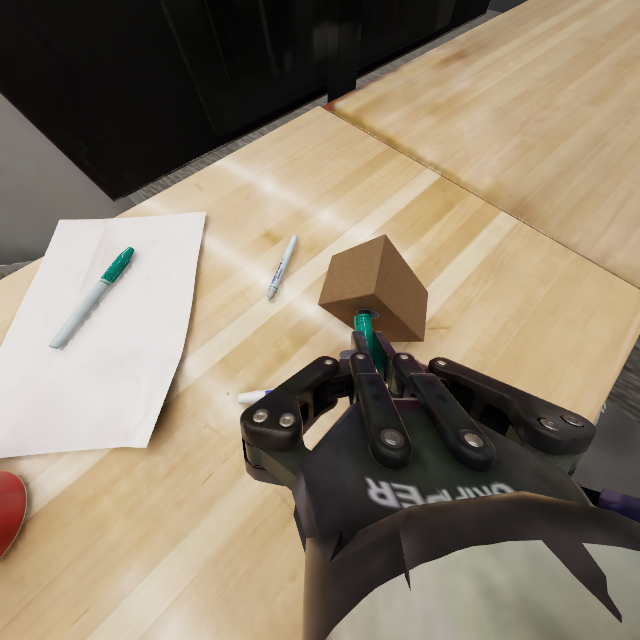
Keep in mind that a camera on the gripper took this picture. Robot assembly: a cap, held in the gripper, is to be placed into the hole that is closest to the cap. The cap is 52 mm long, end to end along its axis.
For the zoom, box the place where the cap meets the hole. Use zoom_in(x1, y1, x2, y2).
zoom_in(320, 270, 420, 370)
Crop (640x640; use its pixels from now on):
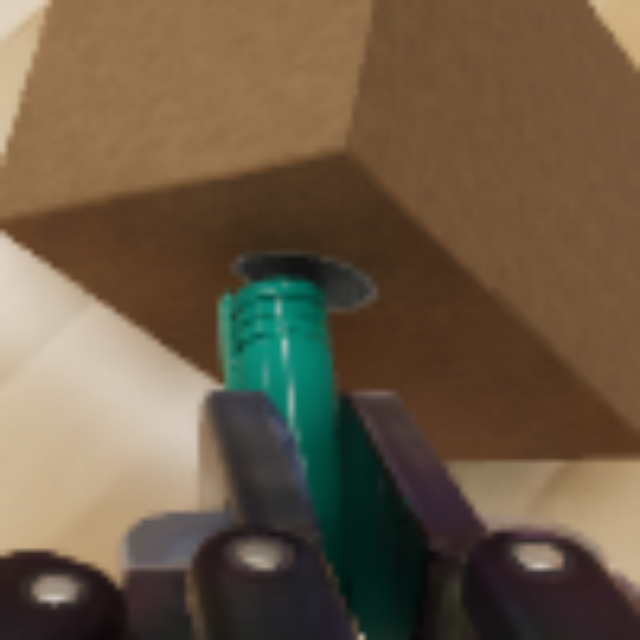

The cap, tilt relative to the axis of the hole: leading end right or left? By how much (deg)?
16° left

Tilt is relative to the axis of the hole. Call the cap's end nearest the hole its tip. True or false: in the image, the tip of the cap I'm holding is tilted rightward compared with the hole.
False

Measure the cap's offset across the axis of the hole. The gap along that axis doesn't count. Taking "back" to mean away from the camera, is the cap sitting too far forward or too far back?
too far forward

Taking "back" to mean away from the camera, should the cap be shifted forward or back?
back
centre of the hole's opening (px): [302, 280]
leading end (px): [270, 297]
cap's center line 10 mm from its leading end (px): [278, 370]
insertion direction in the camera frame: [0.25, -0.90, 0.36]
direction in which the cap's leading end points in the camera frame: [-0.02, -0.91, 0.42]
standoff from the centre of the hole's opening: 4.6 mm
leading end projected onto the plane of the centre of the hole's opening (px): [277, 265]
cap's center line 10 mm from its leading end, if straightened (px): [255, 369]
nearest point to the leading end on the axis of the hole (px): [296, 312]
